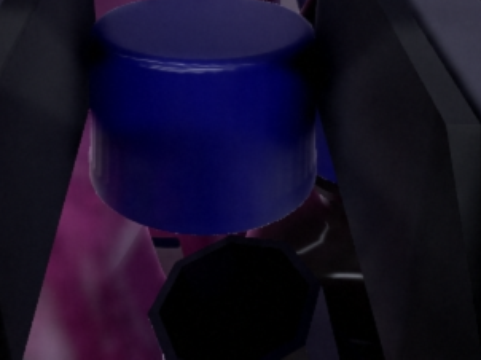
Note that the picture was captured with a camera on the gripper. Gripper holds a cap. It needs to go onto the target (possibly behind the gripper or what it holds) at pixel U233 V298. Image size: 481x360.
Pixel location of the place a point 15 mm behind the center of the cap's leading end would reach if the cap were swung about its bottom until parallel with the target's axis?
(171, 60)
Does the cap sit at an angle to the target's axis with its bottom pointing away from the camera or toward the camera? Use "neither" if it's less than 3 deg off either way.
neither
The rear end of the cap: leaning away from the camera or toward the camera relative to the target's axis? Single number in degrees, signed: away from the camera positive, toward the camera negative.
+1.7
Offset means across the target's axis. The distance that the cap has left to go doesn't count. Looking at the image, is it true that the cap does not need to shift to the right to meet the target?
Yes
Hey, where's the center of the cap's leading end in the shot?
(202, 163)
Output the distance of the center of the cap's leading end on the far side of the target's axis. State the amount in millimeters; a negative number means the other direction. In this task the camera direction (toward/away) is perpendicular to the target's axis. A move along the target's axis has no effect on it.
+3.8
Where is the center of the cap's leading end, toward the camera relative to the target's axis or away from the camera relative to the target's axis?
Away
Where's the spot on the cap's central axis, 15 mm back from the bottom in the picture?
(202, 53)
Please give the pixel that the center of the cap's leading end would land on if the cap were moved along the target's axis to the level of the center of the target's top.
(234, 274)
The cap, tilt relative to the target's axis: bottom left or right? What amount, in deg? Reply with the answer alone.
Left, 14.6 deg
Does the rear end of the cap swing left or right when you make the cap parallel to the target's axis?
Left
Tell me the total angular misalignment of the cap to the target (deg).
14.7 deg
